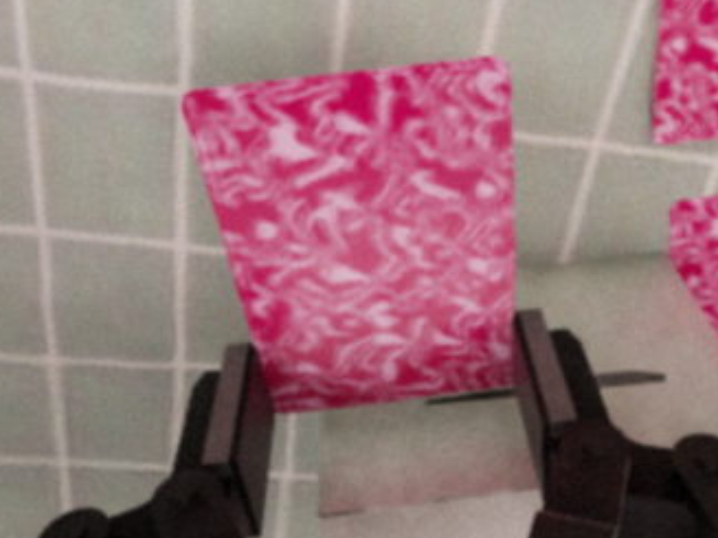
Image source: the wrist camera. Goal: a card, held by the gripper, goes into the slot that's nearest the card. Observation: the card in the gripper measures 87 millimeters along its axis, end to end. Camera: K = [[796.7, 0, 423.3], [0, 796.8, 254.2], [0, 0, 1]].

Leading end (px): (395, 401)
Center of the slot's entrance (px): (543, 386)
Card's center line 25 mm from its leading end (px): (384, 328)
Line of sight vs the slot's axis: 47°
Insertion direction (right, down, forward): [0.09, 0.83, 0.55]
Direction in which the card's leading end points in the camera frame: [0.07, 0.75, 0.65]
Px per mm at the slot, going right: 3.9
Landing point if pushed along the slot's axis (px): (401, 435)
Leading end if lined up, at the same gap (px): (543, 352)

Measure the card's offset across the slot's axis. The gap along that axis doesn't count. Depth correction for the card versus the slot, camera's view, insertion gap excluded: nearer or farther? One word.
farther

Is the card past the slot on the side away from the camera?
No

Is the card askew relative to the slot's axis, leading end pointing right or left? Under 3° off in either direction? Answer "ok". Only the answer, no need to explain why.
ok

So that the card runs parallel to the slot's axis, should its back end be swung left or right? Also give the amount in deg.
1° left

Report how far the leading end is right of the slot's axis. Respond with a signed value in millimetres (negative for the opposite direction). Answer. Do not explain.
-36.7

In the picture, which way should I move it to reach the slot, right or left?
right

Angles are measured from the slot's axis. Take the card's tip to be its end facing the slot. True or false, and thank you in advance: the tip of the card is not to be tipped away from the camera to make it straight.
True

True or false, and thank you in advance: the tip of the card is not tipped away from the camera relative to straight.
False
